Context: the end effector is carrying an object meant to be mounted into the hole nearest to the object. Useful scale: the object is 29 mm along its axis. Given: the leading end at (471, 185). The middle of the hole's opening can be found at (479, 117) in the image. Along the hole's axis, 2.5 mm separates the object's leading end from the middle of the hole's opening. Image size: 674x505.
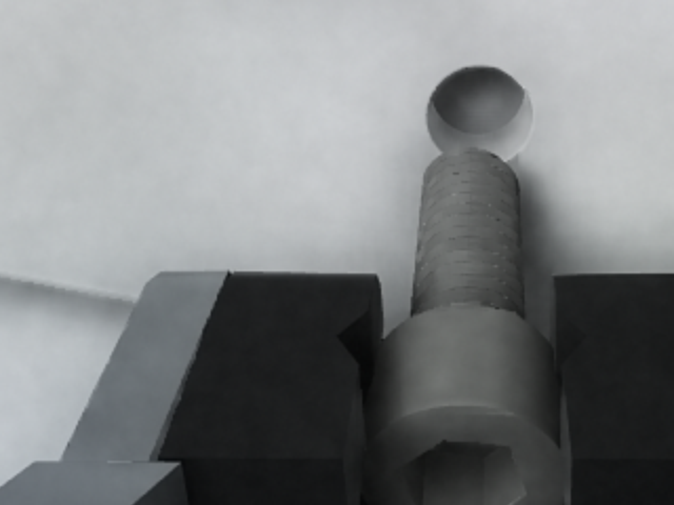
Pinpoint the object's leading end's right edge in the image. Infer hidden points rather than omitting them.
(520, 184)

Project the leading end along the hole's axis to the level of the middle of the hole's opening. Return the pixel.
(470, 174)

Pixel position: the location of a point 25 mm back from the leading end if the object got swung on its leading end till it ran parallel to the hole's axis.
(477, 340)

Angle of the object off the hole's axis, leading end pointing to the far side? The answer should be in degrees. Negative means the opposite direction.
-16

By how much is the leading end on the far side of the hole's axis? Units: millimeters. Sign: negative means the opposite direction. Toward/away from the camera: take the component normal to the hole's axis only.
5

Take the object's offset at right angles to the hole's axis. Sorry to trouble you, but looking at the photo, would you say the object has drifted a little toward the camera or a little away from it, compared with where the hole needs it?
away

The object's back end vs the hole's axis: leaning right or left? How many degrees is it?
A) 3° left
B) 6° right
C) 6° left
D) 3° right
A

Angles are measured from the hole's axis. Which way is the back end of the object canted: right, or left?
It's canted left.
